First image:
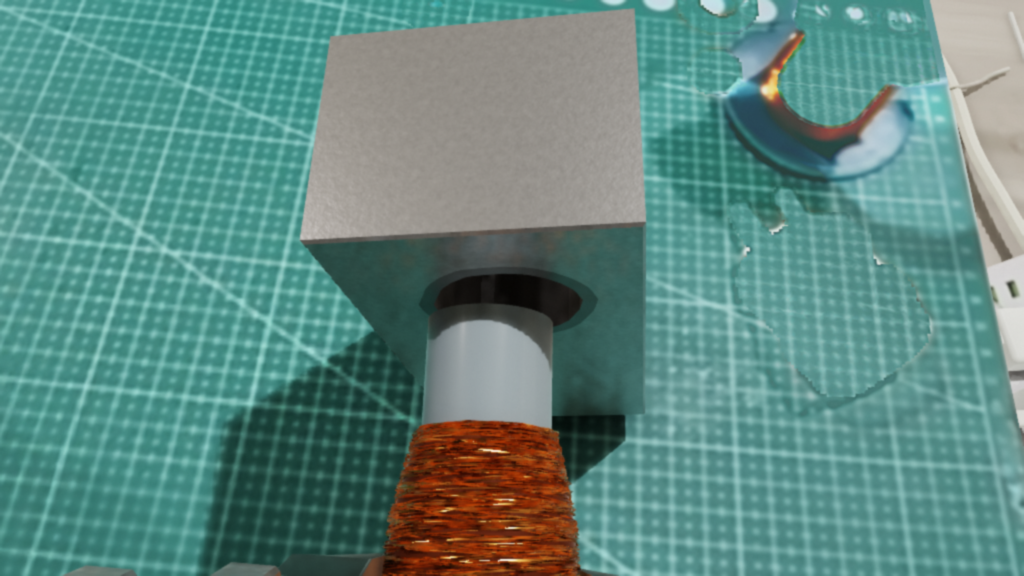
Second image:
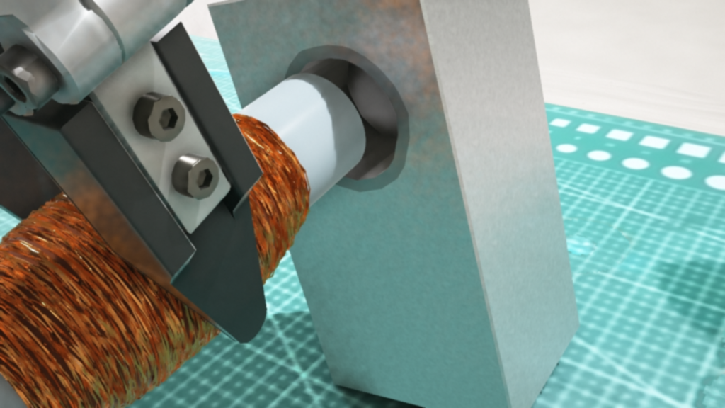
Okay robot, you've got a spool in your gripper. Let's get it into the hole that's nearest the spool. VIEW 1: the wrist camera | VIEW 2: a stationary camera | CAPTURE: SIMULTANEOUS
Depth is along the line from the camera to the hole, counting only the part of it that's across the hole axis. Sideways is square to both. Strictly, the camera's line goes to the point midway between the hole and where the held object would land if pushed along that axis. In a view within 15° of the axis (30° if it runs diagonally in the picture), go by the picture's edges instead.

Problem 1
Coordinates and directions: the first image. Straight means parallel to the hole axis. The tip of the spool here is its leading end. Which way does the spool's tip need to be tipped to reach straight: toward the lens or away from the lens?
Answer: Away from the lens, by 5°.
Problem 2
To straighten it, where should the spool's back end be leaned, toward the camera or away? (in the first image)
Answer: It should be leaned toward the camera.
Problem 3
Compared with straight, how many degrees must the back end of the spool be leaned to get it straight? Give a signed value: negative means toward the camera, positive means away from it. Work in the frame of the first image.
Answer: -5°
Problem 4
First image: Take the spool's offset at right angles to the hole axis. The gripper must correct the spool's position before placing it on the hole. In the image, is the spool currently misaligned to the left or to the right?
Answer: To the left
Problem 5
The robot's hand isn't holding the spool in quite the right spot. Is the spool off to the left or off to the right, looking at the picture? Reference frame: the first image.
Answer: It's off to the left.
